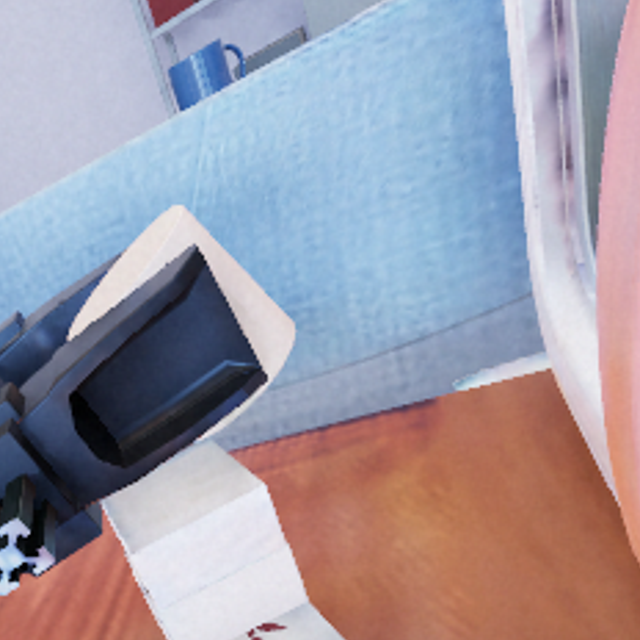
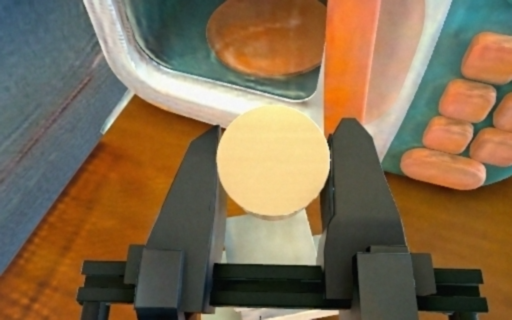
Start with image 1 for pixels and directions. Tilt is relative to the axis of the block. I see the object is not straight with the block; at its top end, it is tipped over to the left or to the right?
It is tipped to the left.

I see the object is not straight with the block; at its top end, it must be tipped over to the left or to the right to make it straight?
It must be tipped to the right.

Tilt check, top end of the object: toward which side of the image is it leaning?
Left

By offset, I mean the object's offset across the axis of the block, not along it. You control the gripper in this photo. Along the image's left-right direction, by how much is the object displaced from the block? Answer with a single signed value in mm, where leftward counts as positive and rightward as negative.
-18.6 mm

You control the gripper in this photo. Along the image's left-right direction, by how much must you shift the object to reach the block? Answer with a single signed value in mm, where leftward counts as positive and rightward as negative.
+18.6 mm
